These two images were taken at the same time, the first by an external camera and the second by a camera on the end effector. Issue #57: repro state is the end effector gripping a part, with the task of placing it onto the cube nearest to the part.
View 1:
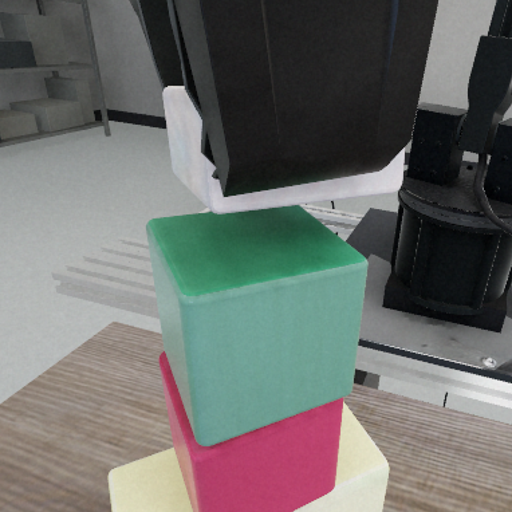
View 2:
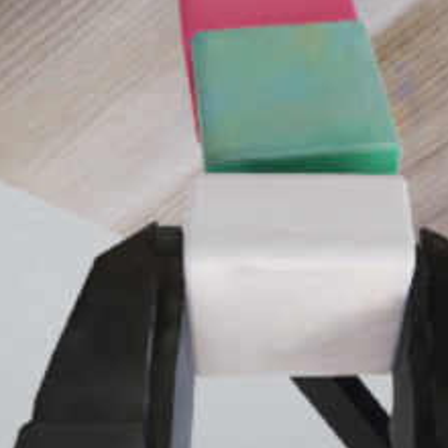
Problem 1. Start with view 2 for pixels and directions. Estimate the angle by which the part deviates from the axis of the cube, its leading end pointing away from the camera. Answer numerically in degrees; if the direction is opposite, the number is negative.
0
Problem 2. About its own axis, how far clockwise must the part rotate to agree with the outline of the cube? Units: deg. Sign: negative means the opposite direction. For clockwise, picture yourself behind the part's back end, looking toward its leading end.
-1
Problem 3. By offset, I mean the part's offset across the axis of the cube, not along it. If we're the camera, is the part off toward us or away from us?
toward us
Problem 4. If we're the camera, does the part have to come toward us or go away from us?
away from us
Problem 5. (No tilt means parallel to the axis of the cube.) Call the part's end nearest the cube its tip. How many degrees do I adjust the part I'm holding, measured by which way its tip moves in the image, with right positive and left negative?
-6°
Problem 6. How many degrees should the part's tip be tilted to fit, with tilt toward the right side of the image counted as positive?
-6°
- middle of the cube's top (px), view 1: (252, 237)
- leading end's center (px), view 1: (281, 184)
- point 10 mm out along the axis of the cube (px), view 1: (250, 179)
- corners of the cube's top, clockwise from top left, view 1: (142, 217), (297, 199), (374, 260), (179, 300)
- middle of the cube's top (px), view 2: (304, 217)
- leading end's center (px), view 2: (295, 235)
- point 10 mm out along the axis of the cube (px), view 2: (313, 269)
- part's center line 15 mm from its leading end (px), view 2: (296, 324)
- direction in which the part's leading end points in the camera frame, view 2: [-0.06, -0.74, 0.66]
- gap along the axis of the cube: 7.8 mm
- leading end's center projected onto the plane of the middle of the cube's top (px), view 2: (288, 194)
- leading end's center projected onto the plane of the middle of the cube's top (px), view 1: (281, 227)
